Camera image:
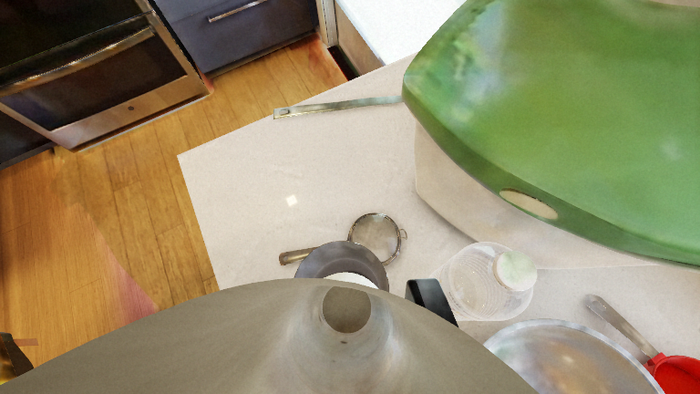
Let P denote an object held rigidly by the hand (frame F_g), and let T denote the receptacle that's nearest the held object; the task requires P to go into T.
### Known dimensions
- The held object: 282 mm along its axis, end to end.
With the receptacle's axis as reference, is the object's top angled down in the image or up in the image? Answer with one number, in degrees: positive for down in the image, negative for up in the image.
6
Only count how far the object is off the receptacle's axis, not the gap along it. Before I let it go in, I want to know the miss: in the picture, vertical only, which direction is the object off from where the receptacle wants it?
Down
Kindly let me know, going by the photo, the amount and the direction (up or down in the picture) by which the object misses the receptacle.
Down, 11 mm
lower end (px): (347, 303)
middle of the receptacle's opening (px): (340, 289)
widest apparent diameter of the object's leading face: 56 px
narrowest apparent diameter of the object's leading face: 53 px
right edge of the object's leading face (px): (374, 303)
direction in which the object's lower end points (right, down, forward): [-0.01, 0.28, 0.96]
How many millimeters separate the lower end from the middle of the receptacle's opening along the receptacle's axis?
Hard to tell when looking along the axis: roughly 0 to 27 mm. A side view would settle it.
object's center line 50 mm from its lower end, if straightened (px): (342, 299)
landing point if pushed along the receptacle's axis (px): (347, 304)
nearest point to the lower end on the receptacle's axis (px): (340, 288)
